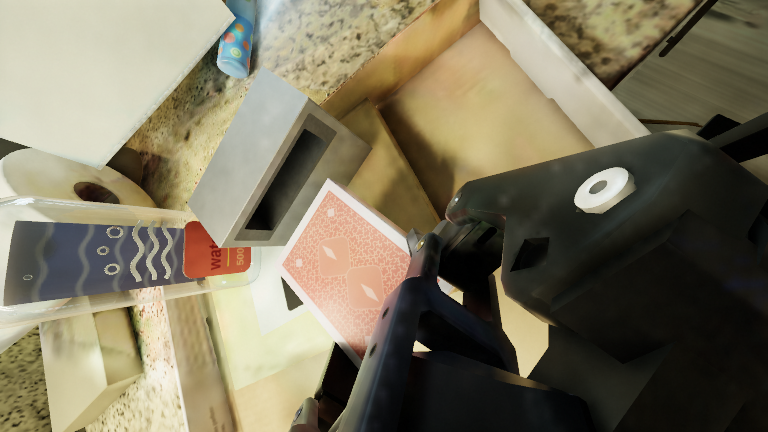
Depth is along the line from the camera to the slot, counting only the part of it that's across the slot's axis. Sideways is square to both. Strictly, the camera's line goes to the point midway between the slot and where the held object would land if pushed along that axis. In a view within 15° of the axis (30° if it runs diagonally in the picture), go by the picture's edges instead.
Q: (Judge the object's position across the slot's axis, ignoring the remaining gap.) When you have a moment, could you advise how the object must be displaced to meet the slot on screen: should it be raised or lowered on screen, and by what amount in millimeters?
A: Raised, 7.8 mm

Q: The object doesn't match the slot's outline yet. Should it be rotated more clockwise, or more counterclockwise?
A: It should be rotated more counterclockwise.

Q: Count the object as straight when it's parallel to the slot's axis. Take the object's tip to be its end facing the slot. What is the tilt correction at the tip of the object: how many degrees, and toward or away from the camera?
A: 4° toward the camera

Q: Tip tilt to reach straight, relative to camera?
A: 4° toward the camera.

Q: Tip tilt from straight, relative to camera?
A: 4° away from the camera.

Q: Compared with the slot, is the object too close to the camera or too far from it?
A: Too far
